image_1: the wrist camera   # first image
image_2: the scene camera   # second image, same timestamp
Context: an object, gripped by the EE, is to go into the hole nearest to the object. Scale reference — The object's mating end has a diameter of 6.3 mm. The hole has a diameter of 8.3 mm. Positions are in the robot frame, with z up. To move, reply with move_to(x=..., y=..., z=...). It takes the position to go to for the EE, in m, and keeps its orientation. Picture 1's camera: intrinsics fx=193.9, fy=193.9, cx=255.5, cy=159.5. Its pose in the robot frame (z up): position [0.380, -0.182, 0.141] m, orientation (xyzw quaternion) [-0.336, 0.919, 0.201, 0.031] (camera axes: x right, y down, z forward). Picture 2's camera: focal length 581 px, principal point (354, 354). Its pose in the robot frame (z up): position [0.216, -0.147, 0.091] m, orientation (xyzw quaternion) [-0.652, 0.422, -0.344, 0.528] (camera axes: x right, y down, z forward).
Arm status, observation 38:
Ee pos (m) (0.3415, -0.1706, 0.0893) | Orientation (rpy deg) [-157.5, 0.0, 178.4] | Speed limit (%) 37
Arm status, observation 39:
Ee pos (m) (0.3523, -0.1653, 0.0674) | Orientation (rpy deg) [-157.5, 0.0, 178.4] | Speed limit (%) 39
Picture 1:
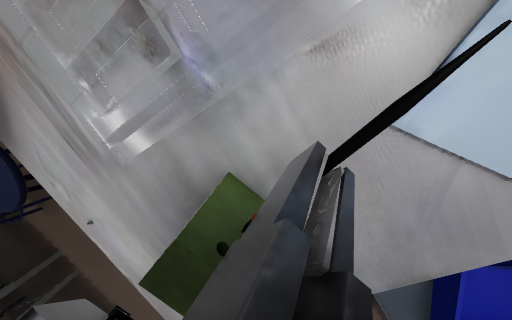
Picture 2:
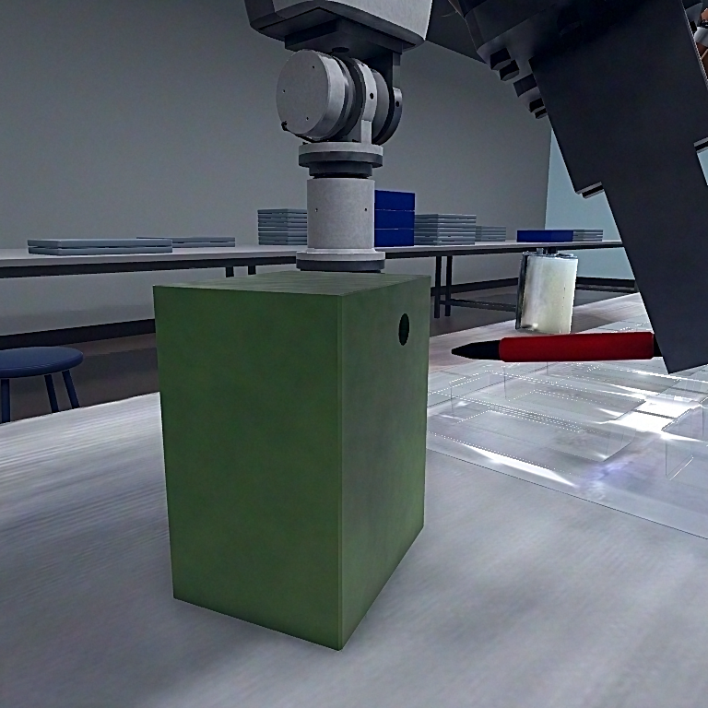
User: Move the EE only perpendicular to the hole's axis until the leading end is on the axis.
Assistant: move_to(x=0.3541, y=-0.1653, z=0.0717)
